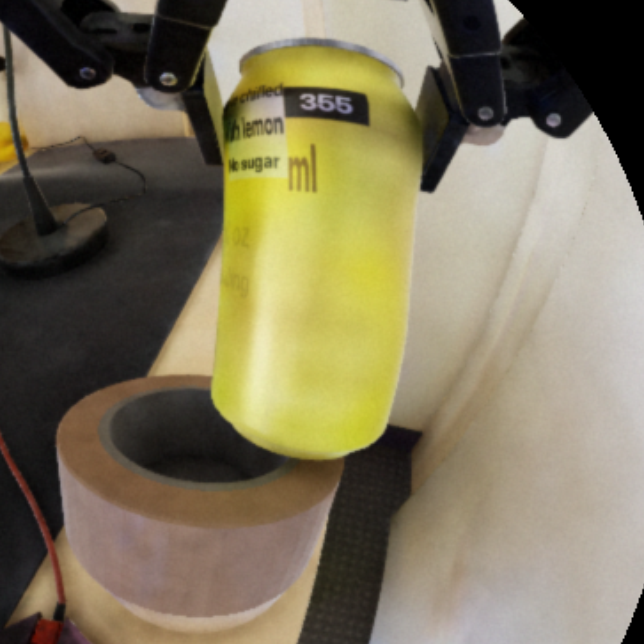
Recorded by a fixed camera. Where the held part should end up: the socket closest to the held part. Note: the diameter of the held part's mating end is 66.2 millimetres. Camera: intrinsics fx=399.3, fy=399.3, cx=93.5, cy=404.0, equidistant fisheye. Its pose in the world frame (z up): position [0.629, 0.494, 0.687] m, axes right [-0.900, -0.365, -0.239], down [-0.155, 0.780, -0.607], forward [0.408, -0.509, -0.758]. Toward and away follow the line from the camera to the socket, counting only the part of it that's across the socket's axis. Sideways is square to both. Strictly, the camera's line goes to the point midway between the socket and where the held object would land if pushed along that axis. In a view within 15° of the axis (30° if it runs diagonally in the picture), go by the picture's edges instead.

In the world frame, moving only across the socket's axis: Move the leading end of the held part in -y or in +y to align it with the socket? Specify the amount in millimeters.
+y, 9.1 mm
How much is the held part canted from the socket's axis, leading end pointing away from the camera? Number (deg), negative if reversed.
-0.6
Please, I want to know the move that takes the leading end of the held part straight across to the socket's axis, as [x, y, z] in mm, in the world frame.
[33.0, 9.1, 4.8]
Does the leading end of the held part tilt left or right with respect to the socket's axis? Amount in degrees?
Left, 1.2°
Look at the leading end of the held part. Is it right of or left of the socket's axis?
Right
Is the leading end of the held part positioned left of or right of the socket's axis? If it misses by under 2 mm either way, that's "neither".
Right
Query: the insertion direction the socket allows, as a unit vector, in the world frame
[0.00, 0.47, -0.88]
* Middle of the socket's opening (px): (202, 426)
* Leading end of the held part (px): (294, 423)
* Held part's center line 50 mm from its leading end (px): (317, 285)
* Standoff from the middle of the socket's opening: 2.2 mm
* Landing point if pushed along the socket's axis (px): (293, 428)
